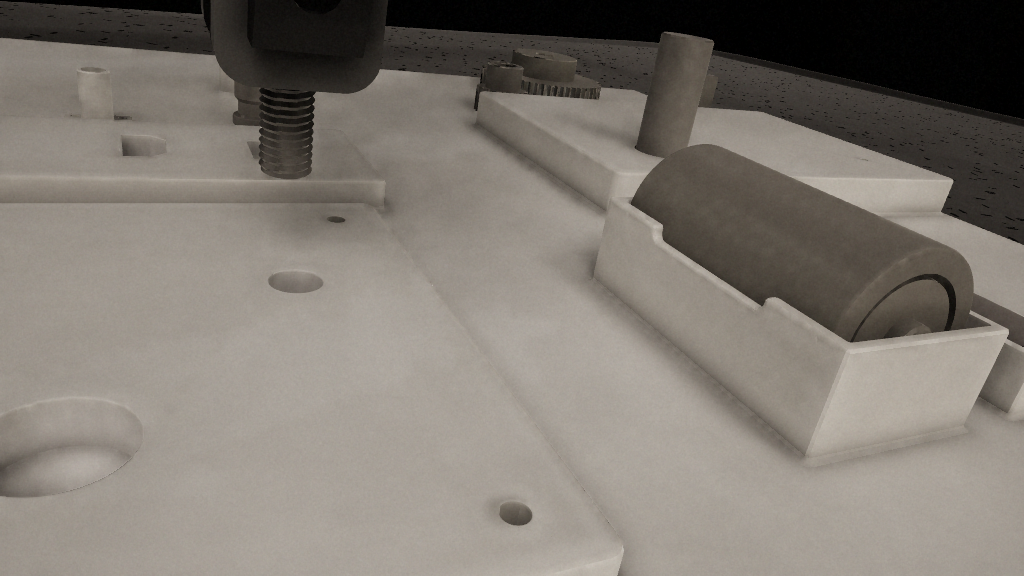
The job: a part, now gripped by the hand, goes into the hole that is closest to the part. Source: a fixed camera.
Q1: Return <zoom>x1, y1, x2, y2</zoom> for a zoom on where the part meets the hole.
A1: <zoom>80, 0, 410, 330</zoom>
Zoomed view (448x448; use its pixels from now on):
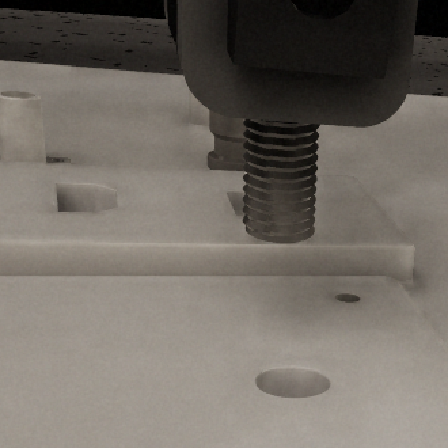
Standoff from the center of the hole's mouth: 19 mm

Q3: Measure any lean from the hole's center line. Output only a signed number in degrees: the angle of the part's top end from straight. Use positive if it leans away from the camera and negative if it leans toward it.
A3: -5

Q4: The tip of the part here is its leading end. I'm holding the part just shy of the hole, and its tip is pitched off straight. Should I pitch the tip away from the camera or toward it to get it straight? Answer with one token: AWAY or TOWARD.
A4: TOWARD
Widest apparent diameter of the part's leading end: 72 px
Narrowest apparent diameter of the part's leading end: 26 px
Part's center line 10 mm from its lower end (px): (281, 148)
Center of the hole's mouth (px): (293, 381)

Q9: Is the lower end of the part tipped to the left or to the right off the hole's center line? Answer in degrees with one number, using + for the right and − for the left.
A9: -1
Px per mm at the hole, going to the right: 8.3
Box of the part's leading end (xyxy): [242, 216, 314, 243]

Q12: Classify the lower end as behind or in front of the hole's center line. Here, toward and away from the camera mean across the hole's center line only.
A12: Behind
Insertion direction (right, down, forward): [-0.15, 0.90, 0.41]
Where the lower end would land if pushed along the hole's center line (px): (276, 372)
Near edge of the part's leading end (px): (278, 243)
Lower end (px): (278, 229)
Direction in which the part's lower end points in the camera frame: [-0.18, 0.86, 0.48]
